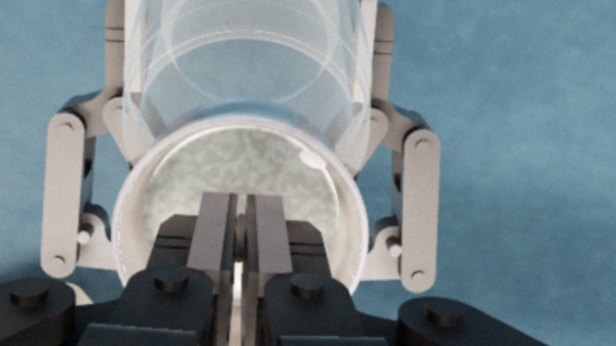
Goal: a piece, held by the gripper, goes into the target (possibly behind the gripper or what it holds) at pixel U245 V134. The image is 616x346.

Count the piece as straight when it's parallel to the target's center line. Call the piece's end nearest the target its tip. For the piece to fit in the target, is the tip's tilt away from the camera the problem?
Yes
